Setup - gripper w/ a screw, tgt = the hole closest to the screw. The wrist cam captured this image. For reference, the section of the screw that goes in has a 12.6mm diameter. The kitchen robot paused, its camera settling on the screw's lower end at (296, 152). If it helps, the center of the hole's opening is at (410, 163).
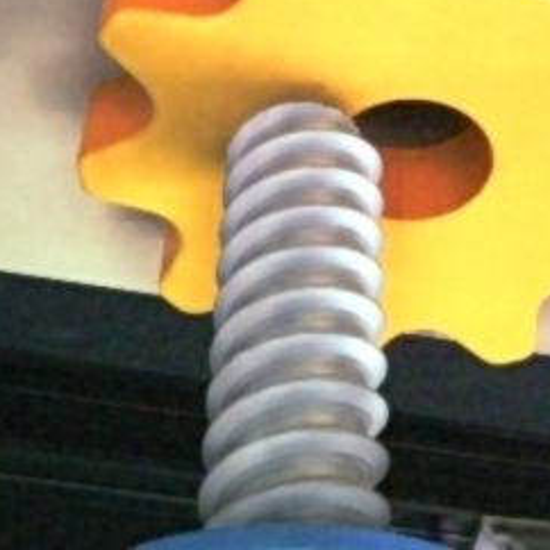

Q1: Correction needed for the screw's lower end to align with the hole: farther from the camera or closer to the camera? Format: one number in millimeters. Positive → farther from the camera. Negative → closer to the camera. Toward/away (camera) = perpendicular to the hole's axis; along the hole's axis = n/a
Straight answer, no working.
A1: +2.7
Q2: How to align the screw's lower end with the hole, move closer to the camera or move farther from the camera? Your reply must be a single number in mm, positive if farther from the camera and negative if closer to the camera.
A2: +2.7
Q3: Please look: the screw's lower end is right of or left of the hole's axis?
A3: Left
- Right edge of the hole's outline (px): (492, 164)
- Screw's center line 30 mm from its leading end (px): (286, 462)
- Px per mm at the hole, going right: 12.3
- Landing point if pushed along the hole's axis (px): (297, 136)
